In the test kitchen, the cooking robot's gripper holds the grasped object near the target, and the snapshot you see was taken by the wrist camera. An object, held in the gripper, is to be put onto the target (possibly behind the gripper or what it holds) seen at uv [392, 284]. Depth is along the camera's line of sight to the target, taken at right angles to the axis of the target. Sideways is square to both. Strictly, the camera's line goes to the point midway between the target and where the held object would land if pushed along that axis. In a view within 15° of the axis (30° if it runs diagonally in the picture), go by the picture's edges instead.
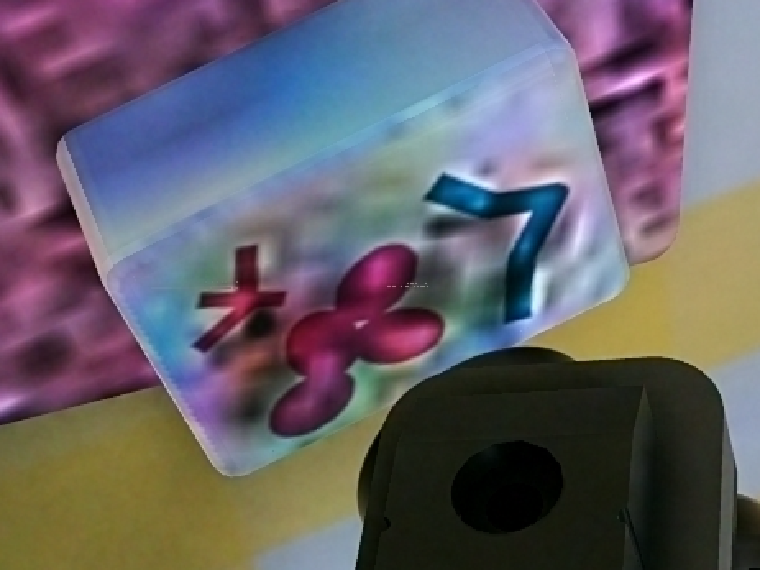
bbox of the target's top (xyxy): [97, 45, 643, 495]
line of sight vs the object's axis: 51.1 degrees
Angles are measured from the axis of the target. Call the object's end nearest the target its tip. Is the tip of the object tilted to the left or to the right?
The tip is tilted to the left.
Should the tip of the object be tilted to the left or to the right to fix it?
The tip should be tilted to the right.
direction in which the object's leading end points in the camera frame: [-0.43, -0.60, 0.68]
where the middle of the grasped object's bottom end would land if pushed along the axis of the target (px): [385, 282]
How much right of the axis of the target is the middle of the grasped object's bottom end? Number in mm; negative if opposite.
-0.5
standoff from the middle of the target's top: 21.0 mm
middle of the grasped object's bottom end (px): [476, 449]
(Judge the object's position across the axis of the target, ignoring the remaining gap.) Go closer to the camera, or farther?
Farther.
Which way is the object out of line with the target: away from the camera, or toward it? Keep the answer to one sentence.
It is out of line toward the camera.
